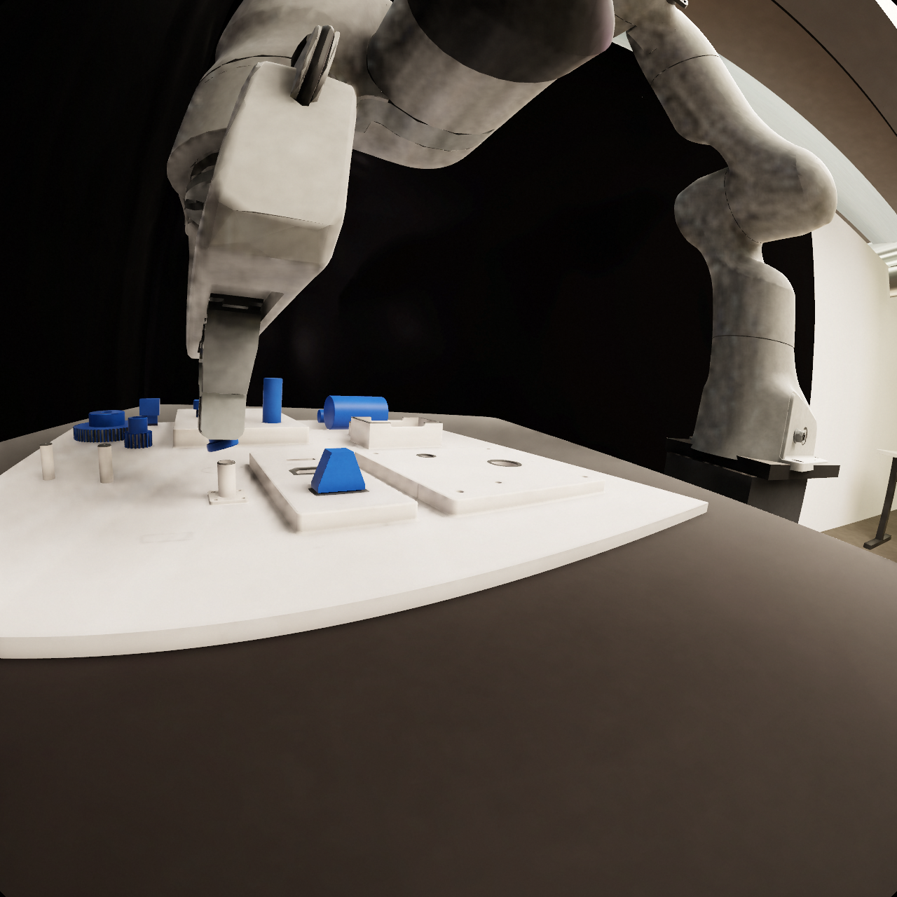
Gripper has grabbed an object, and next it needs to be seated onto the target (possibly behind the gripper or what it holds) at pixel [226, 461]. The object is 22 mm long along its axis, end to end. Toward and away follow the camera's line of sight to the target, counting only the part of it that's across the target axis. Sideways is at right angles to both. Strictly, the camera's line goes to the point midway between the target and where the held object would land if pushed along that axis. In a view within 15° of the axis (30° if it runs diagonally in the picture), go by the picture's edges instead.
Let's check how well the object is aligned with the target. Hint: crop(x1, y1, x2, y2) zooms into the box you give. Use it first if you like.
crop(170, 400, 270, 500)
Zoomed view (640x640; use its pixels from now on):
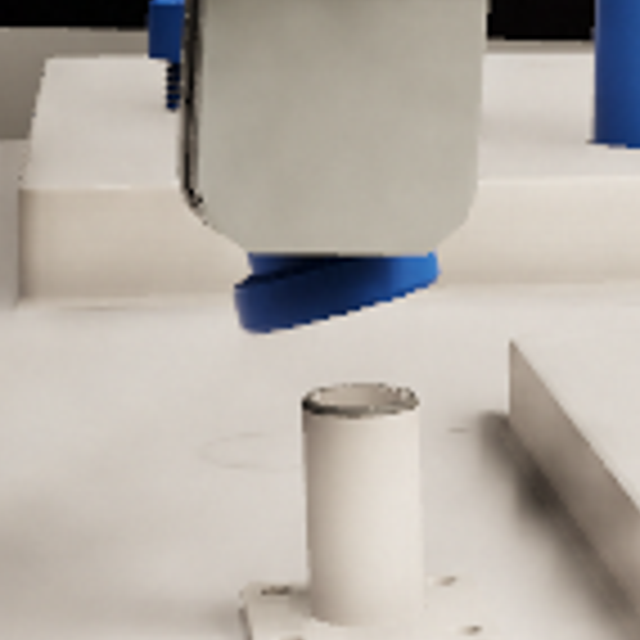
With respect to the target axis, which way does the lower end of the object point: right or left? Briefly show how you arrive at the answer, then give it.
Lower end at (342, 307)
10 mm back along its center line: (306, 163)
If it were straight, that would be at (341, 159)
The difference has a component of 35.1 px left
At about 14.32 px/mm, that's 35.1 / 14.32 = 2.5 mm
Its tail end leans asin(2.5 / 10) = 14° that way, so its lower end points right
Final answer: right
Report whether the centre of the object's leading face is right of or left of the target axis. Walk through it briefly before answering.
Lower end at (342, 307), target at (359, 396)
Gap along the axis ≈ 6.3 mm
Pushed straight on, it lands at (344, 399)
Its miss has a component of 15.7 px left
Scale that way ≈ 14.11 px/mm
Offset = 15.7 / 14.11 = 1.1 mm
Final answer: left
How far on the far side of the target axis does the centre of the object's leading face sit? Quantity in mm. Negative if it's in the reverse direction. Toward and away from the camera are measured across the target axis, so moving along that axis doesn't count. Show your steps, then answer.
Lower end at (342, 307), target at (359, 396)
Gap along the axis ≈ 6.3 mm
Pushed straight on, it lands at (344, 399)
Its miss has a component of 3.4 px towards the camera
Scale that way ≈ 3.1 px/mm
Offset = 3.4 / 3.1 = 1.1 mm
Final answer: -1.1
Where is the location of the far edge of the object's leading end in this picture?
(344, 298)
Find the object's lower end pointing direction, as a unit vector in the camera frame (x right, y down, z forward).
[0.19, 0.96, 0.20]
